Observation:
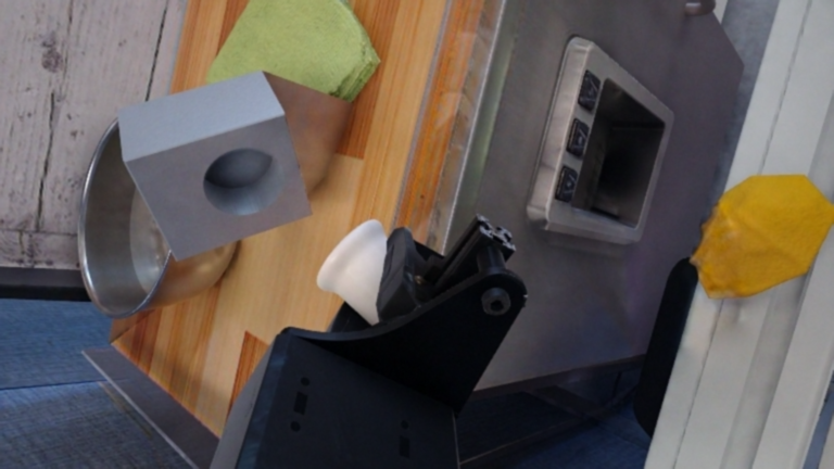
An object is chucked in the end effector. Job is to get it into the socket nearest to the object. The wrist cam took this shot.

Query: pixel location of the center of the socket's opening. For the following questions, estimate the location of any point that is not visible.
(244, 182)

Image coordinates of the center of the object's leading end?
(346, 251)

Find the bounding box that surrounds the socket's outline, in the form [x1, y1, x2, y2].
[203, 148, 284, 214]

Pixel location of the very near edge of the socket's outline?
(229, 151)

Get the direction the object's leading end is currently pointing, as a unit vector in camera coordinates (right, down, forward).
[-0.75, -0.64, 0.20]

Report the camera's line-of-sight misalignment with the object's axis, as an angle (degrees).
75

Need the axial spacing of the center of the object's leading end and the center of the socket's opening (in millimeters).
53.2

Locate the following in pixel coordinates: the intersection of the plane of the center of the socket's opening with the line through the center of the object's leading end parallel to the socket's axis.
(304, 170)

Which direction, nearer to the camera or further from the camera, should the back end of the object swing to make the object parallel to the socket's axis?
Nearer

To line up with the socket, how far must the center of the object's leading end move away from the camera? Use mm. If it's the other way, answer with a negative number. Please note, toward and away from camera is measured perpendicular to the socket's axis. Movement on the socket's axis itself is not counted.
-5.5

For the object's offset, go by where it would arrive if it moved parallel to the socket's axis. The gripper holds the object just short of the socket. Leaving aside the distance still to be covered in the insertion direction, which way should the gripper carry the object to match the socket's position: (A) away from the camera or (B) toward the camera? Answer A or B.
B

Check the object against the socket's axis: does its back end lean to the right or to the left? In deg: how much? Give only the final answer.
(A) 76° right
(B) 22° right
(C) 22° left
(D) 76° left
B
